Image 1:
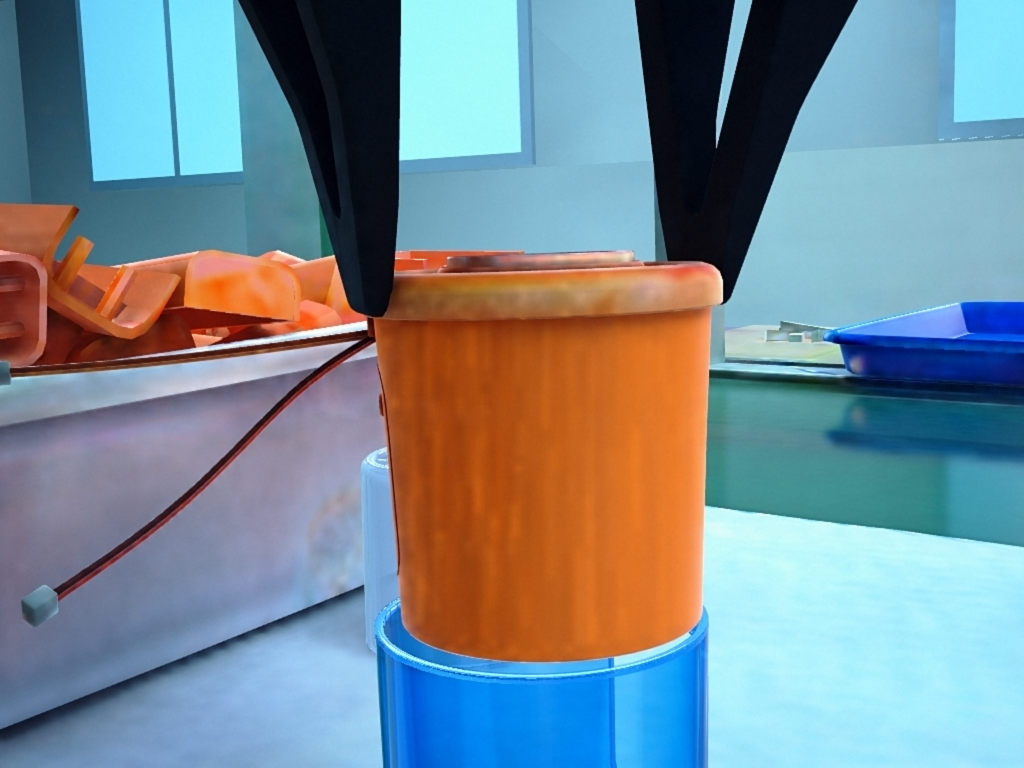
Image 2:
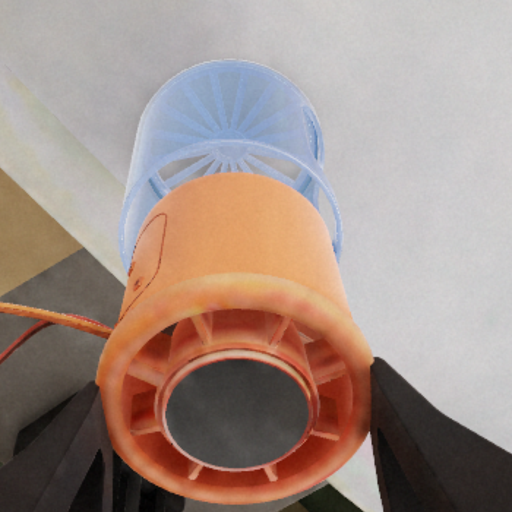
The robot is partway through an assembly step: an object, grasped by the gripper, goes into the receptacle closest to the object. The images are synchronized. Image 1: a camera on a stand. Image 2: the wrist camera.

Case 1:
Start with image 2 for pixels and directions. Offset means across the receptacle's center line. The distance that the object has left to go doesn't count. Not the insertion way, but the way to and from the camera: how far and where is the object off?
4.2 mm too far from the camera
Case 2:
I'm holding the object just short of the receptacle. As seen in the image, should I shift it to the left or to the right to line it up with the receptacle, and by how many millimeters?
To the left, 0.6 mm
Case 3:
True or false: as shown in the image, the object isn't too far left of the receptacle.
True
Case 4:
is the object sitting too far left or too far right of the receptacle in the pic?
too far right
